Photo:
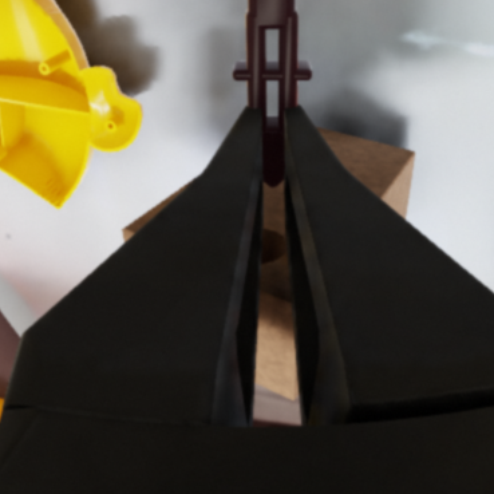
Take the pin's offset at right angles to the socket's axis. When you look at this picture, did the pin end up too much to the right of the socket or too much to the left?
right
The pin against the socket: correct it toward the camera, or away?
toward the camera
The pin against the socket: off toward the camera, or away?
away
